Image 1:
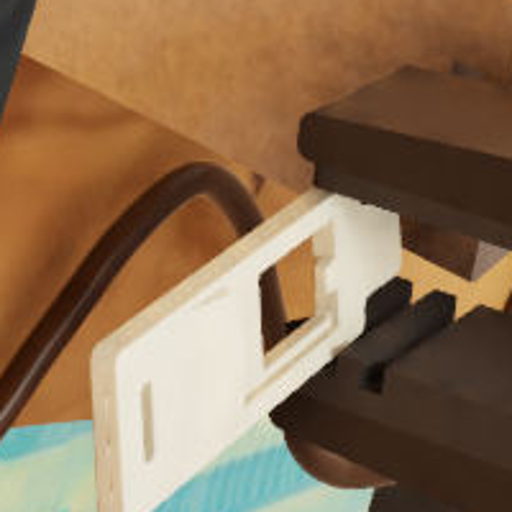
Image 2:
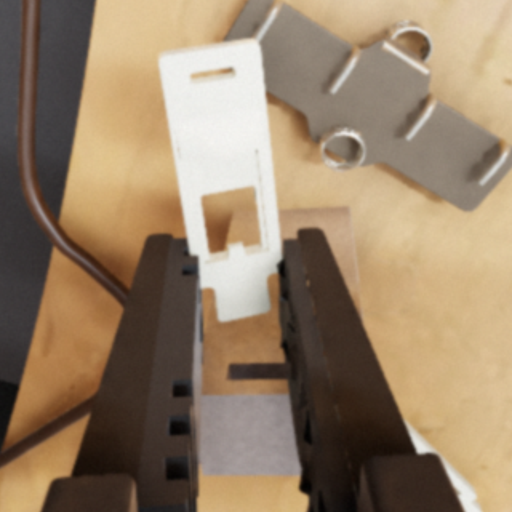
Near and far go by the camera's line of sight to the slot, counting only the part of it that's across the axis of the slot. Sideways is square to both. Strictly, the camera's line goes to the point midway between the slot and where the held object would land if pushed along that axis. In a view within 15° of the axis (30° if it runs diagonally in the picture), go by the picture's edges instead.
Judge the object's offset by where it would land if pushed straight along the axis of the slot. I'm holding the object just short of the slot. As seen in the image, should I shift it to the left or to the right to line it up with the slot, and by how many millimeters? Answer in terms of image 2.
To the right, 2.7 mm
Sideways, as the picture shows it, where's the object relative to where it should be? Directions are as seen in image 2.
Too far left
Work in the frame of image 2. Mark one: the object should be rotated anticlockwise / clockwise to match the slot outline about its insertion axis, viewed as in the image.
clockwise
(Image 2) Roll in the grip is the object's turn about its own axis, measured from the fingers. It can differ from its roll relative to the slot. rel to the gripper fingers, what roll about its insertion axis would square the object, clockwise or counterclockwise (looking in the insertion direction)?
clockwise
